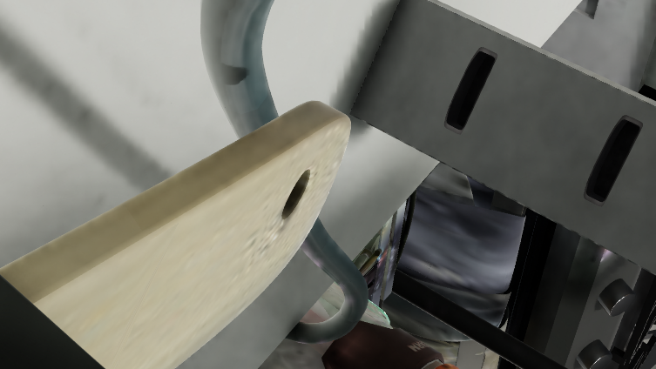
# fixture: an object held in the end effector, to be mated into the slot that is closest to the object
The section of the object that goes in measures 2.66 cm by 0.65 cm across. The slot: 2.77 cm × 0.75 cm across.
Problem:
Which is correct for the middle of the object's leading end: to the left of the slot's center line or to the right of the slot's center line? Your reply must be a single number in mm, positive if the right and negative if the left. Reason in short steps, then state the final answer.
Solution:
Leading end at [317, 172], slot at [611, 160]
Gap along the axis ≈ 223.4 mm
Pushed straight in, it lands at [613, 151]
Its miss has a component of 2.3 px to the right
Scale that way ≈ 3.12 px/mm
Offset = 2.3 / 3.12 = 0.7 mm
Answer: 0.7
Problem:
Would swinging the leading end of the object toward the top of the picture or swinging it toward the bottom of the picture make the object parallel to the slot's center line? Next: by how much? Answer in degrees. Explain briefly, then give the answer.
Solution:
Leading end at [317, 172]
50 mm back along its center line: [144, 289]
If it were straight, that would be at [113, 187]
The difference has a component of 102.1 px toward the bottom of the picture
At about 9.53 px/mm, that's 102.1 / 9.53 = 10.7 mm
Its tail end leans asin(10.7 / 50) = 12° that way, so its leading end points toward the top of the picture
Answer: 12° down
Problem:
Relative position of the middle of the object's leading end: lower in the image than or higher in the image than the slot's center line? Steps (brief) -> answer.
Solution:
Leading end at [317, 172], slot at [611, 160]
Gap along the axis ≈ 223.4 mm
Pushed straight in, it lands at [613, 151]
Its miss has a component of 8.3 px toward the top of the picture
Scale that way ≈ 3.08 px/mm
Offset = 8.3 / 3.08 = 2.7 mm
Answer: higher
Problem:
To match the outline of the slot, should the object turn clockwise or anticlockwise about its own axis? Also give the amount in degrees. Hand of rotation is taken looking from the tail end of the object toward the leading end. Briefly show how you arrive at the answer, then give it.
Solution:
Across its leading end, its midline runs from [300, 163] to [335, 182]
Matched to the slot, that would run from [300, 164] to [335, 181]
So it's rolled about 2° clockwise
Answer: 2° anticlockwise
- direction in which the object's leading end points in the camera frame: [0.35, -0.20, 0.91]
